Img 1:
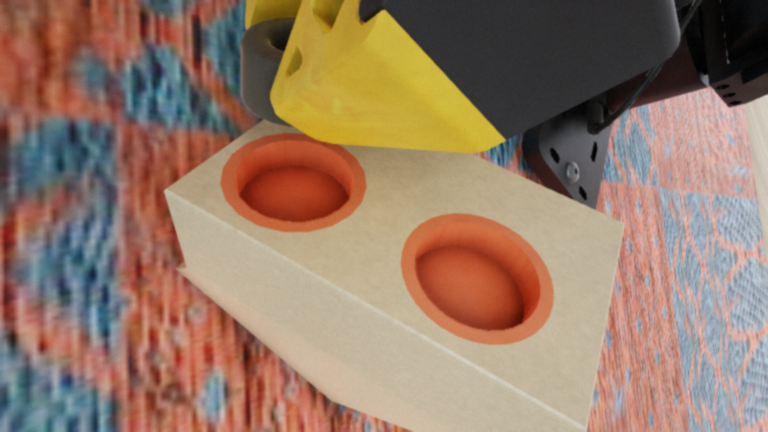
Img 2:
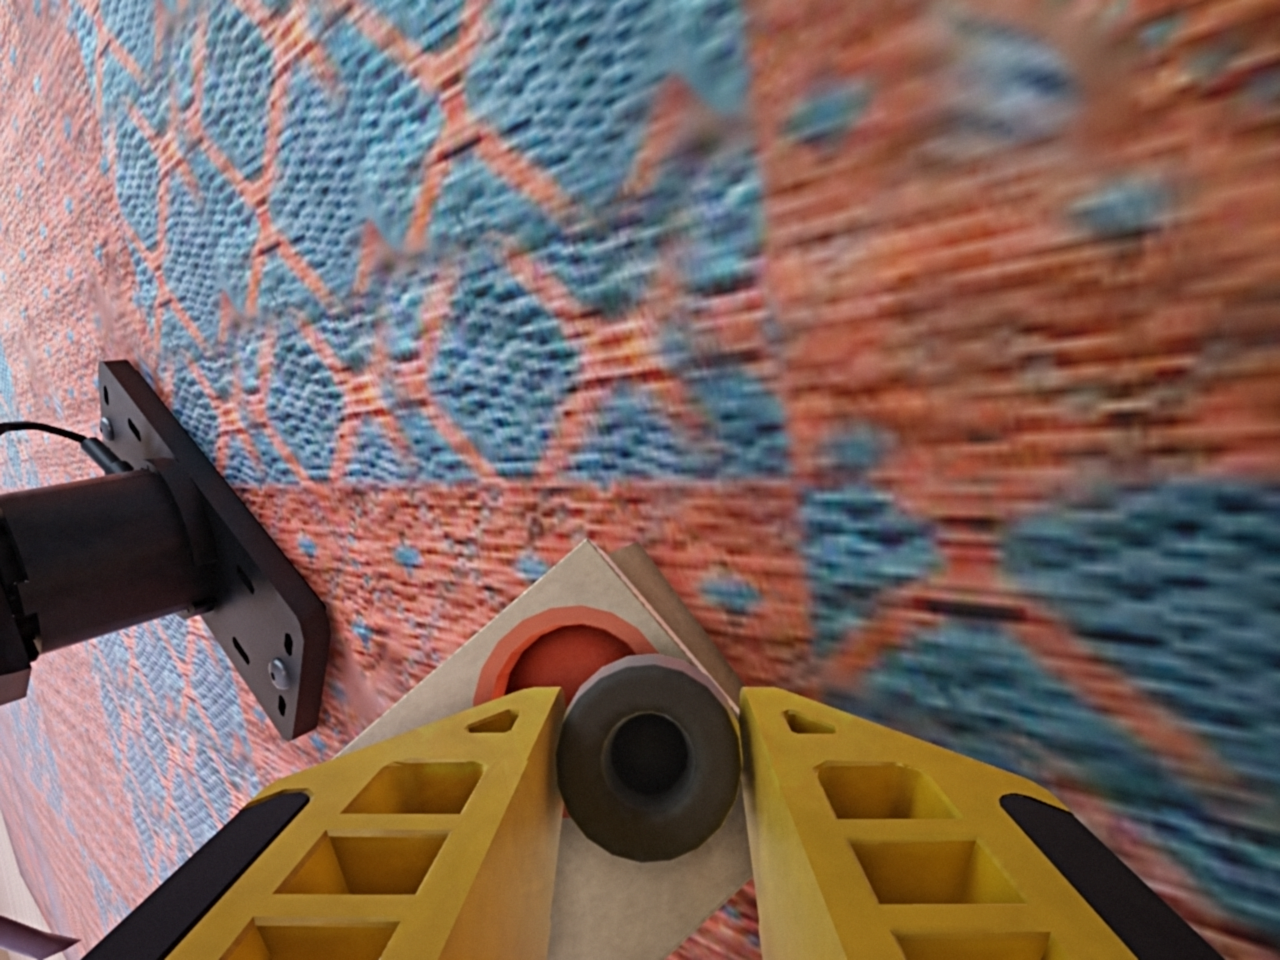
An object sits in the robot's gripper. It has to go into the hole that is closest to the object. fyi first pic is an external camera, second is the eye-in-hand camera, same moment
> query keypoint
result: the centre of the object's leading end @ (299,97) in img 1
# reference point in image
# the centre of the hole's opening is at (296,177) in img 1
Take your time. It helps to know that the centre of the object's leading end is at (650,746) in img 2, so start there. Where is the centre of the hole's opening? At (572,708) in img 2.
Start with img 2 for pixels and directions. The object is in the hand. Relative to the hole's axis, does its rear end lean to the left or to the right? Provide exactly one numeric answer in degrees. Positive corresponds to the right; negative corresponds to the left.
2

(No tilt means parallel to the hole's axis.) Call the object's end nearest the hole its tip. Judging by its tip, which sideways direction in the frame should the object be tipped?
Right

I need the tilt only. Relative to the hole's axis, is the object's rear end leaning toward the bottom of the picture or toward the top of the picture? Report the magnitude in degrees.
1 deg up

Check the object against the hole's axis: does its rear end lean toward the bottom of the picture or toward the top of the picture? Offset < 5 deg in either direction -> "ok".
ok

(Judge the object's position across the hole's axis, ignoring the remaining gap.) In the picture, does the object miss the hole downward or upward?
It misses downward in the picture.

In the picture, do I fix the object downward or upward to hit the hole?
Fix it upward in the picture.
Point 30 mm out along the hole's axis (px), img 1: (297,55)
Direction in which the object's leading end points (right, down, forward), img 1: [-0.12, 0.69, 0.72]
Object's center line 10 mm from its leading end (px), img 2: (648,757)
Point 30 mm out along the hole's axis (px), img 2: (532,736)
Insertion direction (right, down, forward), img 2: [0.07, 0.20, 0.98]
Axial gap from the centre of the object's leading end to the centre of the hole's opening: 12 mm
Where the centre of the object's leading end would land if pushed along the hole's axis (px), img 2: (654,734)
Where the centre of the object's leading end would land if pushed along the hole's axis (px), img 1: (298,139)

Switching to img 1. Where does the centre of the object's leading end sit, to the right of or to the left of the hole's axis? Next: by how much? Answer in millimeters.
1 mm right

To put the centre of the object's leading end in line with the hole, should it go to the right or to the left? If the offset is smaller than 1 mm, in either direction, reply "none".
none
